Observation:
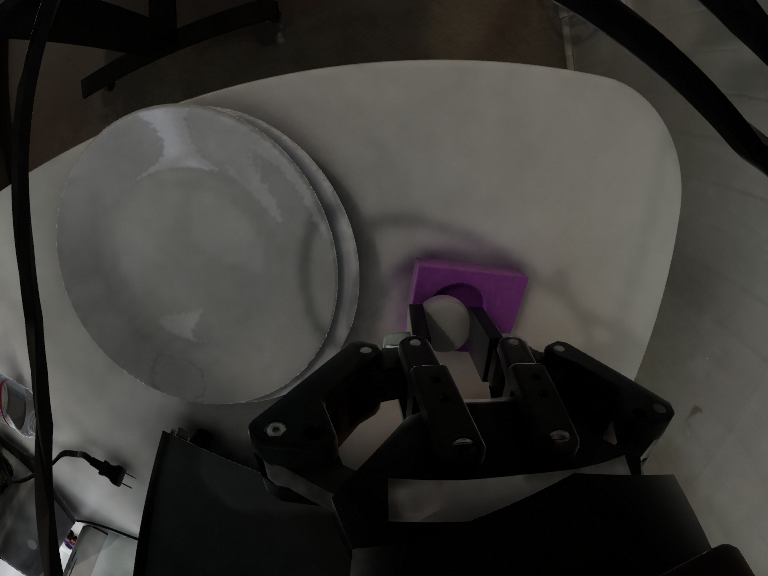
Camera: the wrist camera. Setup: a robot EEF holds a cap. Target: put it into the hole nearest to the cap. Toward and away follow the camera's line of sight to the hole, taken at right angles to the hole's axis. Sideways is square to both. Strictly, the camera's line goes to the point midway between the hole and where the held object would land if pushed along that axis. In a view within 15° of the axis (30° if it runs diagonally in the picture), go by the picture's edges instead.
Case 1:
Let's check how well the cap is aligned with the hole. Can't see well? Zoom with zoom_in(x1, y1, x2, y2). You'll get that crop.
zoom_in(360, 190, 550, 380)
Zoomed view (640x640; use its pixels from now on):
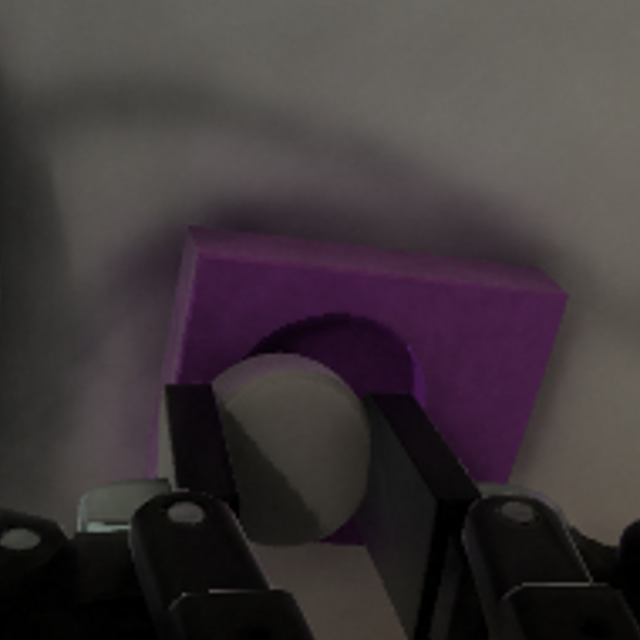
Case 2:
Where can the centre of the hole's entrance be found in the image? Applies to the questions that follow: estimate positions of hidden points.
[323, 411]
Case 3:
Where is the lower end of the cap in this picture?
[275, 444]
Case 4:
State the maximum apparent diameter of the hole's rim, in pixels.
213 px
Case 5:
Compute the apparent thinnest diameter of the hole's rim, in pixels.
178 px
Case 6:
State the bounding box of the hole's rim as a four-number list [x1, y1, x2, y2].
[218, 314, 425, 501]
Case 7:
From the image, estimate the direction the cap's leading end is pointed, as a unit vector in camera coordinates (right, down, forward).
[-0.06, -0.14, 0.99]
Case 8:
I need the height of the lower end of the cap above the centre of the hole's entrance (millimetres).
5 mm
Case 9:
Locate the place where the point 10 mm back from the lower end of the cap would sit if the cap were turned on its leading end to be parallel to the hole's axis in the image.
[288, 480]
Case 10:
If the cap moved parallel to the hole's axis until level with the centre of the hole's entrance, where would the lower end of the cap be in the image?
[269, 429]
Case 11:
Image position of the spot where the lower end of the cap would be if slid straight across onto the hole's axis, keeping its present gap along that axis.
[331, 426]
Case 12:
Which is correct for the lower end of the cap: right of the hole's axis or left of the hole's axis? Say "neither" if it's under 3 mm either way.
Left
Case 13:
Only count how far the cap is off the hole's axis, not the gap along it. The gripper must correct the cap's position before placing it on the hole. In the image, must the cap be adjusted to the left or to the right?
To the right
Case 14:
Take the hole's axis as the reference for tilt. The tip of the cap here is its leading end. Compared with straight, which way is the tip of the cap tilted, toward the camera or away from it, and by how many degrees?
Away from the camera, 15°
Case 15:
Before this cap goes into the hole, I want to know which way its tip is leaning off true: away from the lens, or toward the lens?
Away from the lens
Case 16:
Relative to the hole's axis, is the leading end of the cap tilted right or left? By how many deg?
Left, 8 degrees
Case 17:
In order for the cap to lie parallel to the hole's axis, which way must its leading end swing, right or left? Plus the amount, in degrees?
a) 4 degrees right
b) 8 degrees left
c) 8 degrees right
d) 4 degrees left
c
